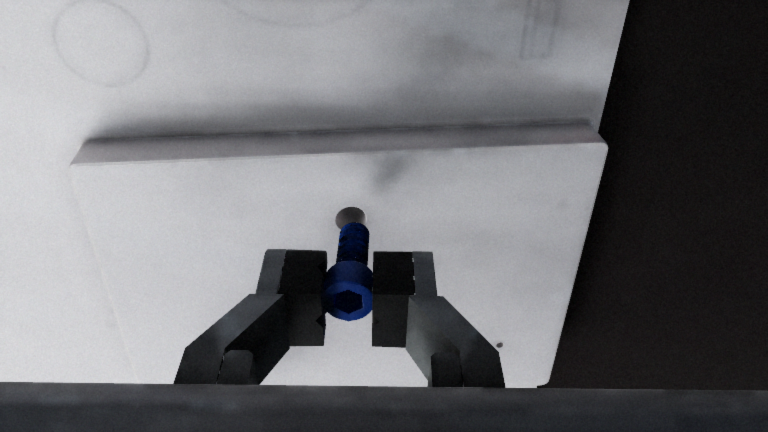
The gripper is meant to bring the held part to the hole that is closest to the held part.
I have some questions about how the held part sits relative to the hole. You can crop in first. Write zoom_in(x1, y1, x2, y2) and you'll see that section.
zoom_in(270, 140, 460, 330)
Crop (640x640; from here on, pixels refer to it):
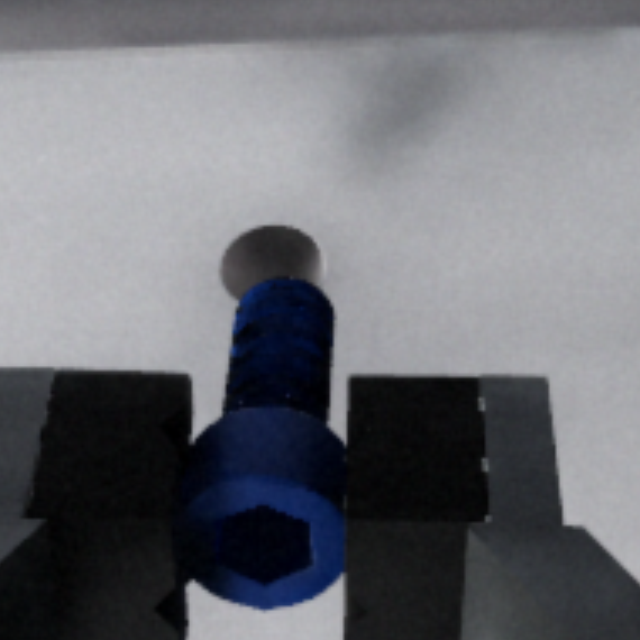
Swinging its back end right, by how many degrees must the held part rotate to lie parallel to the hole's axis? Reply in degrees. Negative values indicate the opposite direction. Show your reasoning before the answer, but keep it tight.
Leading end at (285, 314)
20 mm back along its center line: (270, 469)
If it were straight, that would be at (304, 473)
The difference has a component of 33.2 px left
At about 13.53 px/mm, that's 33.2 / 13.53 = 2.5 mm
Its back end leans asin(2.5 / 20) = 7° that way, so its leading end points right
Answer: 7
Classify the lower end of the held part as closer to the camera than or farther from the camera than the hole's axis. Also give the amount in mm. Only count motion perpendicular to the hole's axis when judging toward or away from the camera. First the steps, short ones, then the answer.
Leading end at (285, 314), hole at (273, 269)
Gap along the axis ≈ 12.0 mm
Pushed straight in, it lands at (275, 232)
Its miss has a component of 35.8 px closer to the camera
Scale that way ≈ 9.4 px/mm
Offset = 35.8 / 9.4 = 3.8 mm
Answer: Closer, 3.8 mm
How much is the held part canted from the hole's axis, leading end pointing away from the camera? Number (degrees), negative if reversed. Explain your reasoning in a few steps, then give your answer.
Leading end at (285, 314)
20 mm back along its center line: (270, 469)
If it were straight, that would be at (304, 473)
The difference has a component of 6.5 px closer to the camera
At about 10.26 px/mm, that's 6.5 / 10.26 = 0.6 mm
Its back end leans asin(0.6 / 20) = 2° that way, so its leading end points farther from the camera
Answer: 2
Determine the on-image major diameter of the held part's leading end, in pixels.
99 px
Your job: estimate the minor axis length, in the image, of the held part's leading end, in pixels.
81 px
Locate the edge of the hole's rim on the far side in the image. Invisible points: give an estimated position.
(277, 310)
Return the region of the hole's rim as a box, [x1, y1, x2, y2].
[222, 226, 324, 310]
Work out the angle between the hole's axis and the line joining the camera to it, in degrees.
35°
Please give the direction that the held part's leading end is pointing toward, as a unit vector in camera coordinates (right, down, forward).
[0.01, -0.55, 0.83]
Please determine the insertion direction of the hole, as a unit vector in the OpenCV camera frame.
[-0.11, -0.57, 0.82]
